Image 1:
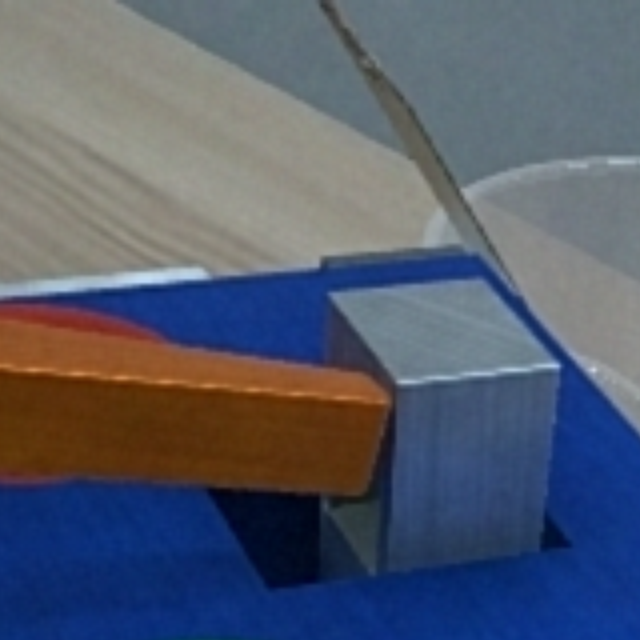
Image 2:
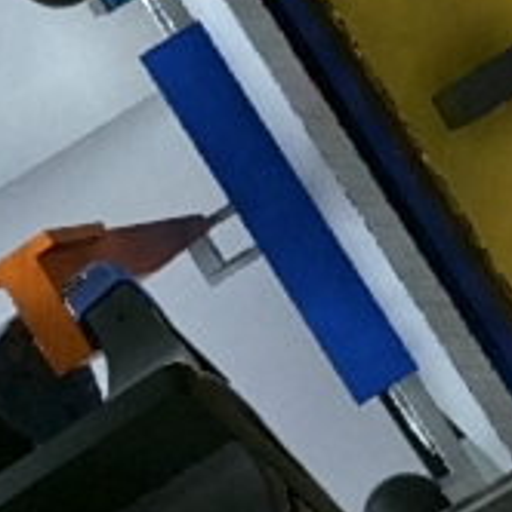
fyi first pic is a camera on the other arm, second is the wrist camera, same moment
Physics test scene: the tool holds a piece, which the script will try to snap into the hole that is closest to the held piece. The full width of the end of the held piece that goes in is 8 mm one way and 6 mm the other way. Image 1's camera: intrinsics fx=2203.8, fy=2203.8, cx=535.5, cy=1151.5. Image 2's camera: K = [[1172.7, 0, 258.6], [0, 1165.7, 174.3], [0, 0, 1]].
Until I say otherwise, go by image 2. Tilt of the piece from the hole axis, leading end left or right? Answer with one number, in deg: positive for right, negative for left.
15
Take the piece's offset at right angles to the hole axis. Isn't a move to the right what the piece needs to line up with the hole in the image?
Yes
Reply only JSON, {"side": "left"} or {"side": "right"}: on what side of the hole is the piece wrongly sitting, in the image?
{"side": "left"}
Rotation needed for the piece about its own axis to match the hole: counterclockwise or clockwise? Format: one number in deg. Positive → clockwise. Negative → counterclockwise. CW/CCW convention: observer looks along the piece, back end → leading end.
1
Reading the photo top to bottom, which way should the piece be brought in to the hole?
Toward the bottom
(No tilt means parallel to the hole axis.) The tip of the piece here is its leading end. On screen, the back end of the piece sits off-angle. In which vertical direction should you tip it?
Up
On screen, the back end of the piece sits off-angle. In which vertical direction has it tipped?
Down
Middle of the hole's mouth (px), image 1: (357, 475)
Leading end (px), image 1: (370, 436)
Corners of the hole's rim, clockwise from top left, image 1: (339, 382), (381, 440), (375, 566), (335, 507)
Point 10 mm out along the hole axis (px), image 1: (242, 489)
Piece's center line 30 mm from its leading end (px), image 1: (5, 406)
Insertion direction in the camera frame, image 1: [0.91, -0.22, 0.34]
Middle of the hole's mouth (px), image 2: (233, 236)
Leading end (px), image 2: (195, 229)
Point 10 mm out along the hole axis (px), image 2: (233, 237)
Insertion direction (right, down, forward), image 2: [-0.02, 0.03, 1.00]
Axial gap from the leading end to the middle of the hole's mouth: 2 mm
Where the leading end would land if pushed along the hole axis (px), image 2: (195, 229)
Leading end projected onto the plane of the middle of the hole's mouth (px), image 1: (391, 433)
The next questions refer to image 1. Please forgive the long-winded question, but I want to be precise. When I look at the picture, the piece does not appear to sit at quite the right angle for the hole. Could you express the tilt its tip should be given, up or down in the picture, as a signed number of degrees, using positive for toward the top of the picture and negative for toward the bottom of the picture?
+9°
